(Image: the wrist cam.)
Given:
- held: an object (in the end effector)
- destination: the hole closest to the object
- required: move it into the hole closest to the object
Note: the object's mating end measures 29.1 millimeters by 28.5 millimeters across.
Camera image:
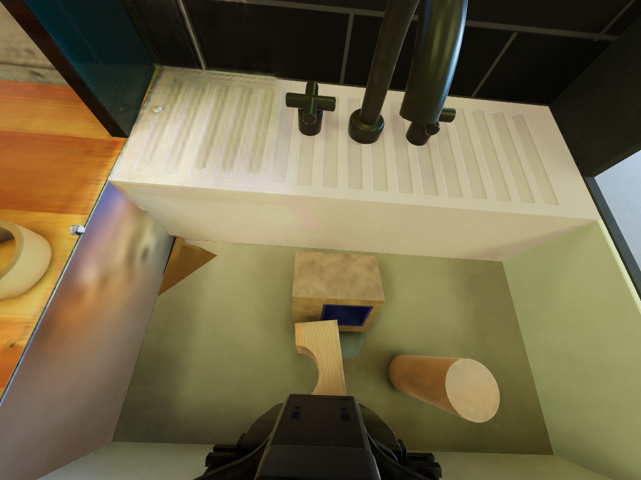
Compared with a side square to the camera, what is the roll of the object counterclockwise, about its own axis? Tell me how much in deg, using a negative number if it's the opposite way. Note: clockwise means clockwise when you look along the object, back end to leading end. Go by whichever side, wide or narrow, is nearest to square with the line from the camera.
-1
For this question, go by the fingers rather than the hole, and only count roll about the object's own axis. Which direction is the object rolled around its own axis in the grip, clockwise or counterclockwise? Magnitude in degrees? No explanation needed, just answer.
1° clockwise
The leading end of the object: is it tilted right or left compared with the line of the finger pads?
left
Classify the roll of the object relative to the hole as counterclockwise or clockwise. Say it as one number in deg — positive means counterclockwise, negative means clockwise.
6
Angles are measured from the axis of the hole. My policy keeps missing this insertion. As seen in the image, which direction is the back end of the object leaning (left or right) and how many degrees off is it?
Right, 4 degrees
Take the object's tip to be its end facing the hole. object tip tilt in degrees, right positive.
-4
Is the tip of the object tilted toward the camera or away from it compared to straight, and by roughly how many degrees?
Toward the camera, 8°
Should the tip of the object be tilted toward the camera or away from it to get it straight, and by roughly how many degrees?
Away from the camera, 8°
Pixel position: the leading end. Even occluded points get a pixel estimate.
(316, 327)
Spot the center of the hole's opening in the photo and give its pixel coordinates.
(344, 316)
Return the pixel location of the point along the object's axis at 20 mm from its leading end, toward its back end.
(318, 356)
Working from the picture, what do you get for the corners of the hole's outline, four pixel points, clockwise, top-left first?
(326, 305), (370, 307), (360, 325), (321, 323)
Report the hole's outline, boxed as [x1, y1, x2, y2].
[321, 305, 370, 325]
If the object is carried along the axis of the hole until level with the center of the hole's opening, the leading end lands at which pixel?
(316, 316)
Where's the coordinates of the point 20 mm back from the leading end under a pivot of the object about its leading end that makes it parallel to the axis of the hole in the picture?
(316, 355)
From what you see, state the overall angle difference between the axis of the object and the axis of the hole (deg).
9
